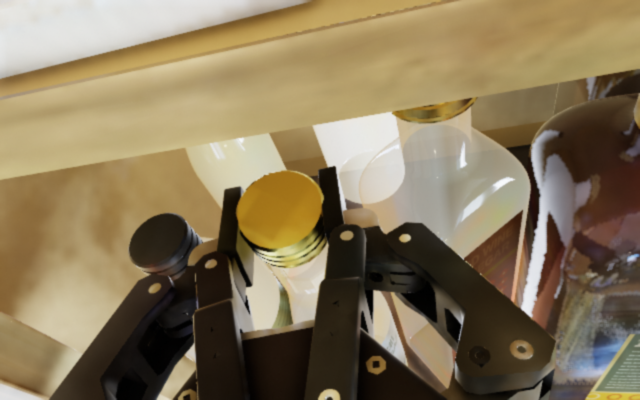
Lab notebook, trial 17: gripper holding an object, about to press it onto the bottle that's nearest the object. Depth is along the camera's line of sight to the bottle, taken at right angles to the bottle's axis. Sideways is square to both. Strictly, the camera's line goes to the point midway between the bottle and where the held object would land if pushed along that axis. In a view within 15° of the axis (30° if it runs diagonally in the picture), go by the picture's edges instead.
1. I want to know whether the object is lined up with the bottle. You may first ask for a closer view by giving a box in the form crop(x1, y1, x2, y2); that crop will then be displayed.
crop(230, 150, 400, 320)
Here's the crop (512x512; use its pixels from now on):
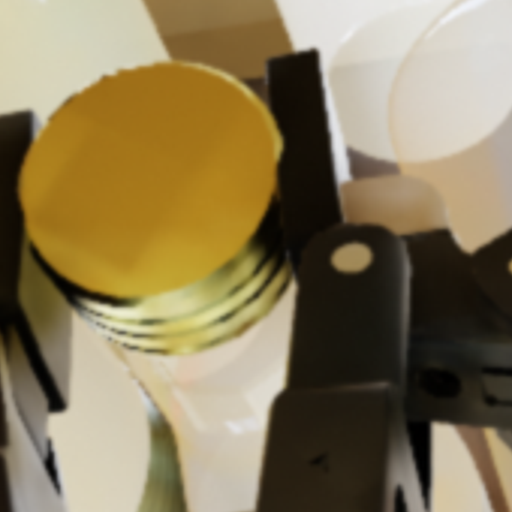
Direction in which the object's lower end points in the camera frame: [0.18, 0.47, 0.87]
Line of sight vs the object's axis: 29°
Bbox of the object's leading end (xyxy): [57, 123, 306, 356]
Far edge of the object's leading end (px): (128, 141)
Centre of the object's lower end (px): (181, 235)
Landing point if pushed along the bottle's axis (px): (227, 318)
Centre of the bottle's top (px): (224, 307)
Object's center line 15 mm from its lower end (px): (152, 185)
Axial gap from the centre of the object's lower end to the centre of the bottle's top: 23 mm
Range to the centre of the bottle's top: 21.1 cm
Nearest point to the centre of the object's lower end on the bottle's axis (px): (177, 223)
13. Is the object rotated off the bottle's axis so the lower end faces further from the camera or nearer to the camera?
Further
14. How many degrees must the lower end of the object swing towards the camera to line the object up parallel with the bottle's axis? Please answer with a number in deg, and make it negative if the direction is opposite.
10
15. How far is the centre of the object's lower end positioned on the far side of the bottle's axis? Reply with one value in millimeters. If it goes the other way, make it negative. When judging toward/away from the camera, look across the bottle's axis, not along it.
-2
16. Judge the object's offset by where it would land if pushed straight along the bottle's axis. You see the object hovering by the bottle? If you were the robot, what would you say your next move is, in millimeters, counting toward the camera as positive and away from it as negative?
-2 mm
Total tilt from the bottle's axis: 10°
